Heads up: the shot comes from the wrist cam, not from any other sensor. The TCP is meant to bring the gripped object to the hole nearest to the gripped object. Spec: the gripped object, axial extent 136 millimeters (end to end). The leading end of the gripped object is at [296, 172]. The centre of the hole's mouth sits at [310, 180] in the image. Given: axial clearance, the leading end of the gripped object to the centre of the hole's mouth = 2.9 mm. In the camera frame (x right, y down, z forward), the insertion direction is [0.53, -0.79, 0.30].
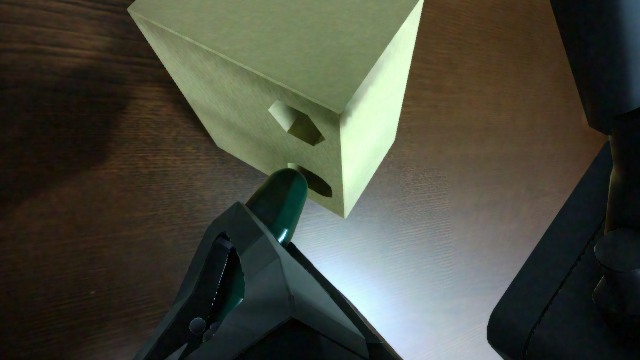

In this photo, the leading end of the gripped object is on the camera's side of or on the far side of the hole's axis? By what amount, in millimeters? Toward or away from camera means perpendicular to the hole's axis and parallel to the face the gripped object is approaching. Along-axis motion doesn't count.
Camera's side, 8.2 mm
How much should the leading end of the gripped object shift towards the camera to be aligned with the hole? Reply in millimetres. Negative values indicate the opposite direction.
-8.2
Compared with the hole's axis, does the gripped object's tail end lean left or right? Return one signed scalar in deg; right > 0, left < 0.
5.2
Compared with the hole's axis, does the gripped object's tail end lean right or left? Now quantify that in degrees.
Right, 5.2 deg
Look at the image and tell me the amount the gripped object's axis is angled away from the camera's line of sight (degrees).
69.0 deg
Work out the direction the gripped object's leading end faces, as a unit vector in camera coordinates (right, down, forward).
[0.44, -0.82, 0.37]
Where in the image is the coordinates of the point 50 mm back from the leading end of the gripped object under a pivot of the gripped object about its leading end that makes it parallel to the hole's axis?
[214, 289]
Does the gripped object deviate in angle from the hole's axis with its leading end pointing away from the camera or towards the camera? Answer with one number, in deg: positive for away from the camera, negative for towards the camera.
4.6
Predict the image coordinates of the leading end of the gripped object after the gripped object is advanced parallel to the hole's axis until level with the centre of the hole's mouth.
[300, 166]
